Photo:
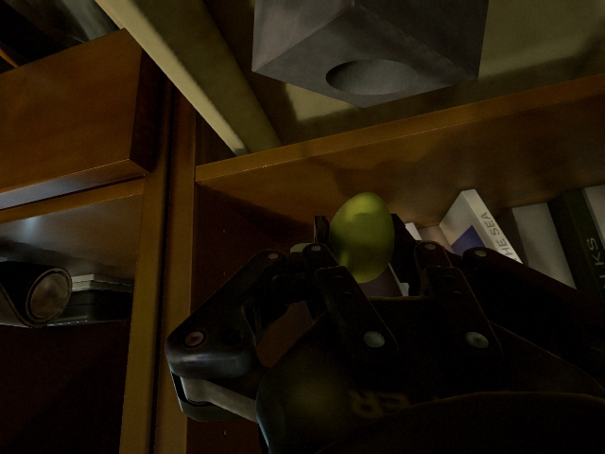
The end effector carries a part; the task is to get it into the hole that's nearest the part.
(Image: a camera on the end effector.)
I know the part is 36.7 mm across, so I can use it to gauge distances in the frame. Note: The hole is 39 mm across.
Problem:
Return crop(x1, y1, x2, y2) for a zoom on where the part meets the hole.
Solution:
crop(180, 30, 550, 400)
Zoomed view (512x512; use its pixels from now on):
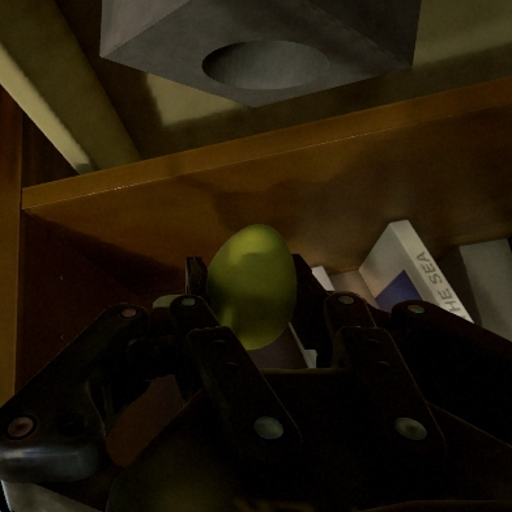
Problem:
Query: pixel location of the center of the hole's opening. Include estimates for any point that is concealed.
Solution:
(263, 68)
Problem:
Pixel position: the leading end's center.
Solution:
(263, 227)
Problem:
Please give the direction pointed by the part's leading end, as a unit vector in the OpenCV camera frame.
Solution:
[0.07, -0.80, -0.60]
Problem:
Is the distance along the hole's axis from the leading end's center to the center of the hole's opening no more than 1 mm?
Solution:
No
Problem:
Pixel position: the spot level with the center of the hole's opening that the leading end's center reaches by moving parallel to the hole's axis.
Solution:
(279, 77)
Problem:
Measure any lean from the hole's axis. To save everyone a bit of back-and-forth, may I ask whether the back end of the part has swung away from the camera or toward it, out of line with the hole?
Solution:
Away
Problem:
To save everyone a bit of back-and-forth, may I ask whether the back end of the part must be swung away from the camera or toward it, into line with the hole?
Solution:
Toward
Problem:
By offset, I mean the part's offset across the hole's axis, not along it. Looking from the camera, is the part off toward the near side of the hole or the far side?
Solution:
Far side
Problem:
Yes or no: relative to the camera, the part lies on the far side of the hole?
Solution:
Yes
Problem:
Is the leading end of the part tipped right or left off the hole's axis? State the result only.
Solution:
Right
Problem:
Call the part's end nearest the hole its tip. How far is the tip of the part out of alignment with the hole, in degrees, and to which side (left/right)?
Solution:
6 degrees, right
